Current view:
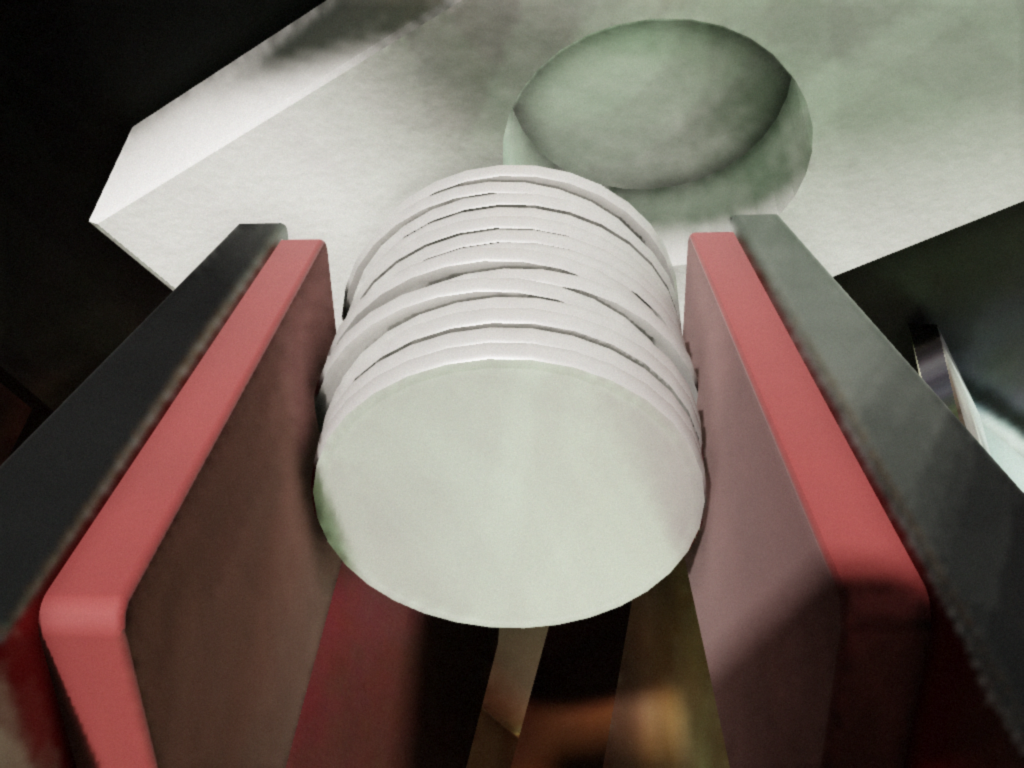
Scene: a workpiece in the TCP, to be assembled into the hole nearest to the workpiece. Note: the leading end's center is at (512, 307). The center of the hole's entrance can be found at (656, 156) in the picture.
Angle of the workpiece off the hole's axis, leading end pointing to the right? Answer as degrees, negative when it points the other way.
-1

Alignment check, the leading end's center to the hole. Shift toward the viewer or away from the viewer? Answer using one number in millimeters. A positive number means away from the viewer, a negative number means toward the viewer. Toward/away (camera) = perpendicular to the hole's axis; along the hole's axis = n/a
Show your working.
Leading end at (512, 307), hole at (656, 156)
Gap along the axis ≈ 20.4 mm
Pushed straight in, it lands at (520, 149)
Its miss has a component of 11.5 px toward the viewer
Scale that way ≈ 9.04 px/mm
Offset = 11.5 / 9.04 = 1.3 mm
=> 1.3

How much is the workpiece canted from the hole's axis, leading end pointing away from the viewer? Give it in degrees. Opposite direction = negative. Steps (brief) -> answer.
If it were straight, the workpiece would be seen about 45° from end-on
It's seen about 36° from end-on
Its tail end leans 45 - 36 = 9° toward the viewer, so its leading end points away from the viewer
=> 9

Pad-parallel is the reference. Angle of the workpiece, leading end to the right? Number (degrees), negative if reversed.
1

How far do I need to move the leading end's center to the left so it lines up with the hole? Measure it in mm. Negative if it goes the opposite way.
-12.3

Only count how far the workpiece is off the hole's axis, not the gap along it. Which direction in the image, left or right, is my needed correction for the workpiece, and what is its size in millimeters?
Right, 12.3 mm

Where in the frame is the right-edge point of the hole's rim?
(812, 150)

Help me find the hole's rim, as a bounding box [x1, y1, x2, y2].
[503, 19, 812, 267]

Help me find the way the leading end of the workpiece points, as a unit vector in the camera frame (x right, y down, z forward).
[0.02, -0.65, 0.76]

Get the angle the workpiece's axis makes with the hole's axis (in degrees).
8
